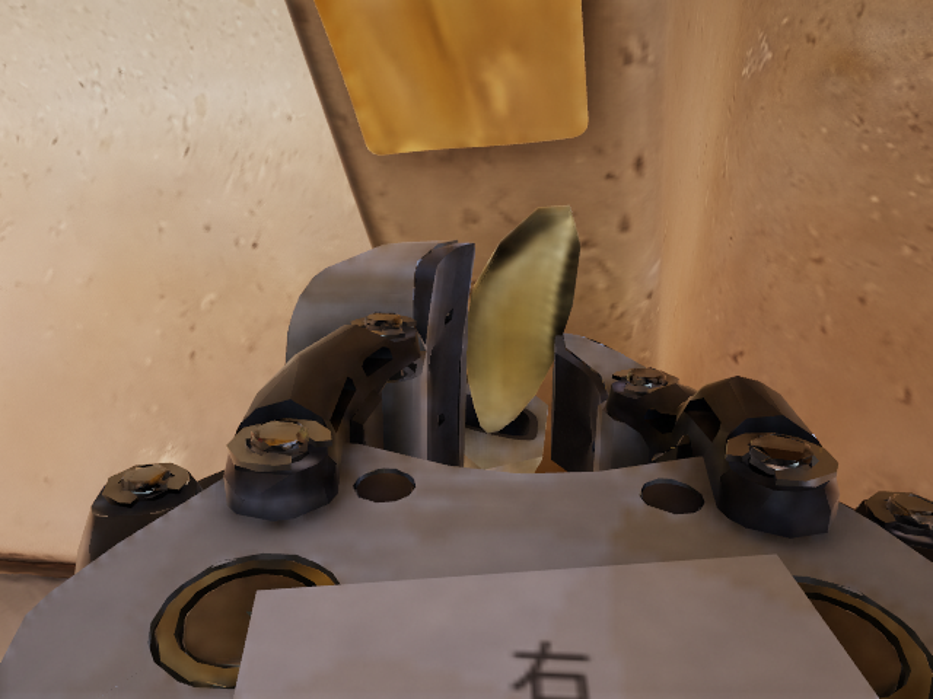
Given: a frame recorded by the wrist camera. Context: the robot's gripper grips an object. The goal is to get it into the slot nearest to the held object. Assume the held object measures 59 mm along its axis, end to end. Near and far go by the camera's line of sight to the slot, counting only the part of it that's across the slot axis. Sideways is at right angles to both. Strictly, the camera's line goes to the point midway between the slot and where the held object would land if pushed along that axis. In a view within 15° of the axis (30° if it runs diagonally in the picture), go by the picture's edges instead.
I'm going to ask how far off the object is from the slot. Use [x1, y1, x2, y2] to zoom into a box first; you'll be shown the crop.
[370, 180, 670, 480]
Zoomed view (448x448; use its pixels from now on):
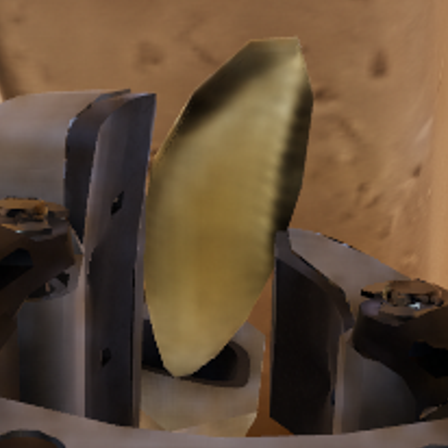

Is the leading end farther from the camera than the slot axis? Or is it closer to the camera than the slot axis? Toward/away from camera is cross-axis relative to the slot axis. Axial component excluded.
Closer

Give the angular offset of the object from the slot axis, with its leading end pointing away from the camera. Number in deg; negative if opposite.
-5

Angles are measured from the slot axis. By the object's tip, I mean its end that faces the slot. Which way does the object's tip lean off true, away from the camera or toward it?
Toward

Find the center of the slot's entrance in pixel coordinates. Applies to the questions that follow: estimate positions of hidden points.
(182, 351)

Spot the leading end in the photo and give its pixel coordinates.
(177, 374)

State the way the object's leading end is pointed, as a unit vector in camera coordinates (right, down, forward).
[-0.16, 0.71, 0.69]

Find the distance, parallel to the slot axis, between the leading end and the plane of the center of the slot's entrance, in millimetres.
1.6 mm

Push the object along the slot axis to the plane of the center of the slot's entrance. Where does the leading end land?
(175, 379)

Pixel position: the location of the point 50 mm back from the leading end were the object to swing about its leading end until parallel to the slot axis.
(278, 137)

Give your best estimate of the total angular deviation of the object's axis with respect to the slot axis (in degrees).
7°
